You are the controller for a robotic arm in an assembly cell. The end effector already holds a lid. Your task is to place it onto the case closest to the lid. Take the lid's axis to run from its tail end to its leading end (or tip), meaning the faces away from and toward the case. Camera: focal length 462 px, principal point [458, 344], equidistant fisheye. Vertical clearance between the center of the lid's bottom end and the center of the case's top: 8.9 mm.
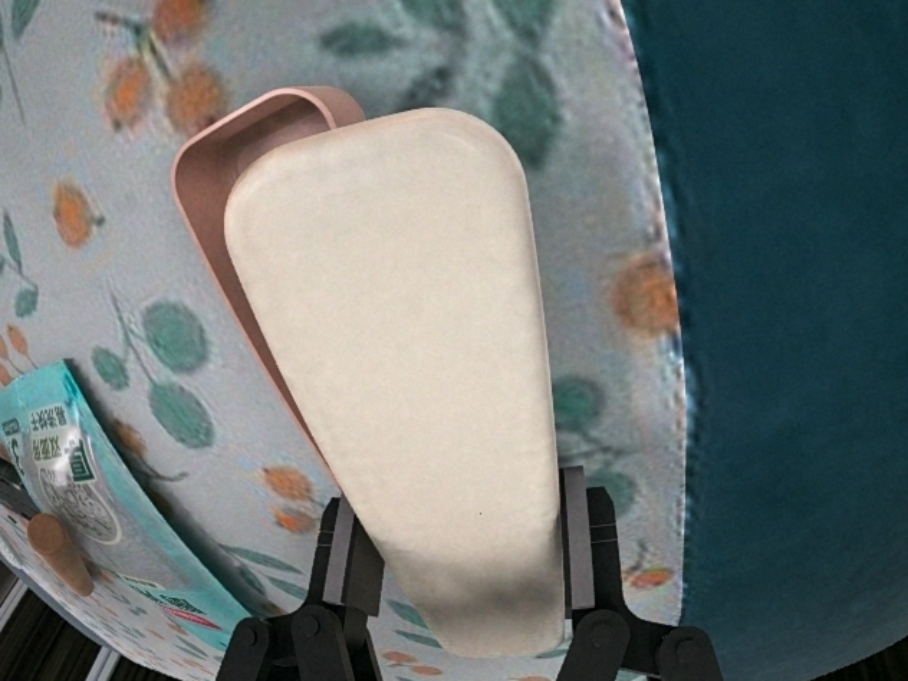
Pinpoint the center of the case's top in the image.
[394, 464]

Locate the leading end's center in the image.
[464, 521]

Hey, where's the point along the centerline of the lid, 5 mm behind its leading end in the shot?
[463, 536]

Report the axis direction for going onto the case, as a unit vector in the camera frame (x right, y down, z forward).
[0.11, -0.51, 0.85]

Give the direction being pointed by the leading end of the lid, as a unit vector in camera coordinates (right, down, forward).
[0.06, -0.55, 0.83]

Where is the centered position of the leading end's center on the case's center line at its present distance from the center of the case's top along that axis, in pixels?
[387, 487]

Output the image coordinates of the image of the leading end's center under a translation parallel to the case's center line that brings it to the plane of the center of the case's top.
[467, 496]

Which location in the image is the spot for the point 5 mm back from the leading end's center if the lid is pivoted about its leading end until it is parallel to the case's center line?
[462, 535]

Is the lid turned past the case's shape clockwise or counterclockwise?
clockwise

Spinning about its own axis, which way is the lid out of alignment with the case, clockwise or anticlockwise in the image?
It's out clockwise.

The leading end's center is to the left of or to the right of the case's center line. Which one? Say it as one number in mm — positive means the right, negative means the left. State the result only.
+21.9

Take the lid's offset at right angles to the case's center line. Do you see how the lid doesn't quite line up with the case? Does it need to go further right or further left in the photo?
It needs to go further left.

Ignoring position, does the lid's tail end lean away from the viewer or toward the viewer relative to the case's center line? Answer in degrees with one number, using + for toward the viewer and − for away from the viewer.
-2

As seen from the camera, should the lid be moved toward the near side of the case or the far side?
near

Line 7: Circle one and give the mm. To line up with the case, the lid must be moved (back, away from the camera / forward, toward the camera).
Forward, toward the camera, 7.2 mm
